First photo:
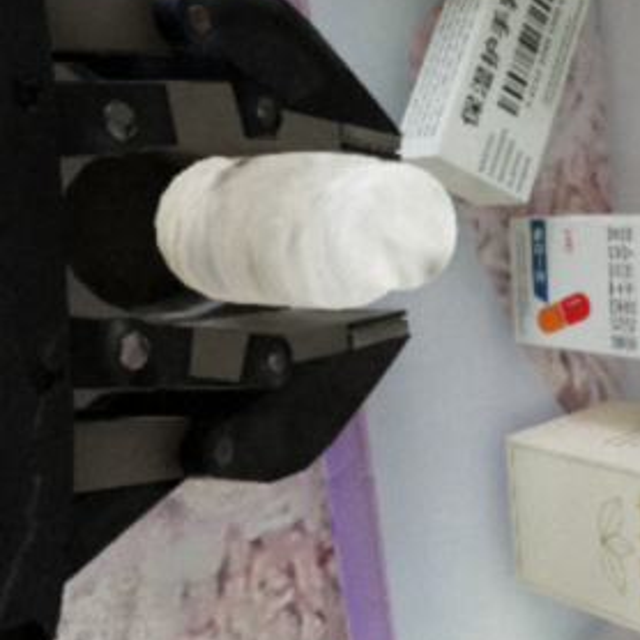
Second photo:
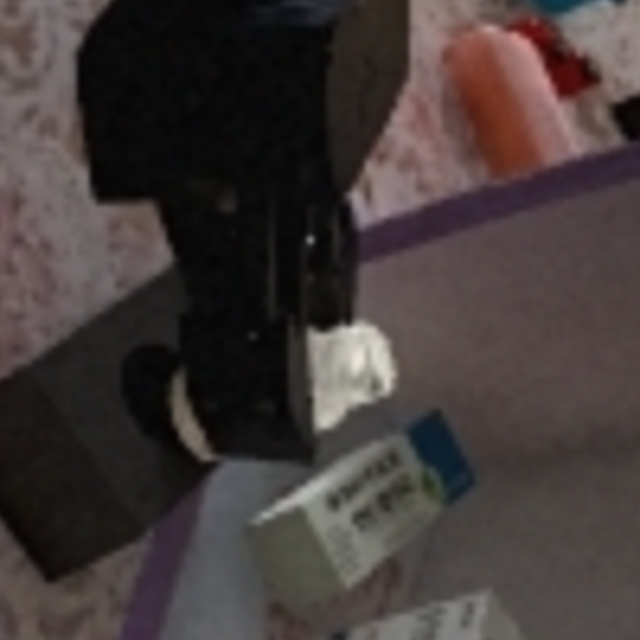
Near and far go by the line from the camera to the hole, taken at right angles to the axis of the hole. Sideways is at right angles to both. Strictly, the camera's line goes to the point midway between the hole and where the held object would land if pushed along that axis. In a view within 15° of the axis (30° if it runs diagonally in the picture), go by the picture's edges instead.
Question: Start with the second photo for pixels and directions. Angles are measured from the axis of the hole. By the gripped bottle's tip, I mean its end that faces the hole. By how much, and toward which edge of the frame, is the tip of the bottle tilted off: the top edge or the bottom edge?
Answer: 7° toward the top edge
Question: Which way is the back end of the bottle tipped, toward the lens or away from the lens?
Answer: Away from the lens
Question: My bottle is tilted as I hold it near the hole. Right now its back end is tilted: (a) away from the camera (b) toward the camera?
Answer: a
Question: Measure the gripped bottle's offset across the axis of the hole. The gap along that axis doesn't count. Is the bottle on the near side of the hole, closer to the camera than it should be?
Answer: No
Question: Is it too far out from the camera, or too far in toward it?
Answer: Too far out from the camera, 3.8 mm.
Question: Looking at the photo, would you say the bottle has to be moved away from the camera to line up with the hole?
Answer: No
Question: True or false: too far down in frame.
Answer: True
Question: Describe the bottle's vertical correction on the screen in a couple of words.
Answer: Move it up
